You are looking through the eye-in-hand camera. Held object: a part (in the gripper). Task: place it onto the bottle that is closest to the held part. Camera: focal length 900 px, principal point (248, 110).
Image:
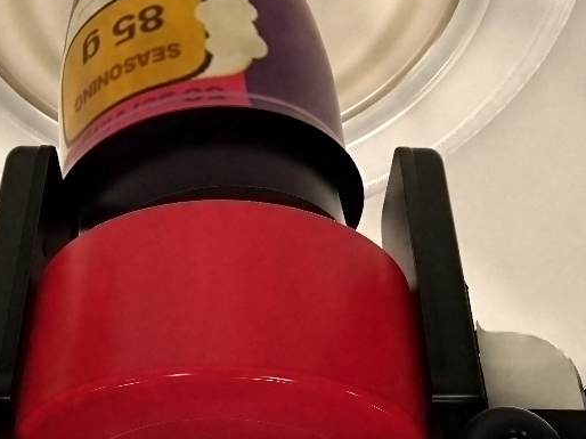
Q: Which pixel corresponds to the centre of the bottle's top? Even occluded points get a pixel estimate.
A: (216, 277)

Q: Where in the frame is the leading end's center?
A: (224, 310)

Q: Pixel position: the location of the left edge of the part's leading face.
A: (41, 313)

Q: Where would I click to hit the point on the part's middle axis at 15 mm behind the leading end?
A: (222, 418)

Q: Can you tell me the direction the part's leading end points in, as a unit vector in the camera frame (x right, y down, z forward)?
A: [0.00, -0.73, 0.68]

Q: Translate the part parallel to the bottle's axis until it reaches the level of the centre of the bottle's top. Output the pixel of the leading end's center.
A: (216, 235)

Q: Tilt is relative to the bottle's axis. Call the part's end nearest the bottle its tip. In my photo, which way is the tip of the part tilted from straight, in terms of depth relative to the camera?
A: Toward the camera

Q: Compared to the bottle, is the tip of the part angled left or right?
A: Right.

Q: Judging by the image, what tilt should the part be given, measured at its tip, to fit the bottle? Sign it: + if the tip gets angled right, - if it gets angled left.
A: -6.7°

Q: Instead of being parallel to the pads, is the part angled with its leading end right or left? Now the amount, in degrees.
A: right, 0.4°

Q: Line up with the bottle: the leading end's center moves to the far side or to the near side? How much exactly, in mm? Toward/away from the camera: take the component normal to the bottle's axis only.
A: far side, 10.3 mm

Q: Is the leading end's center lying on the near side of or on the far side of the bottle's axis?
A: near side
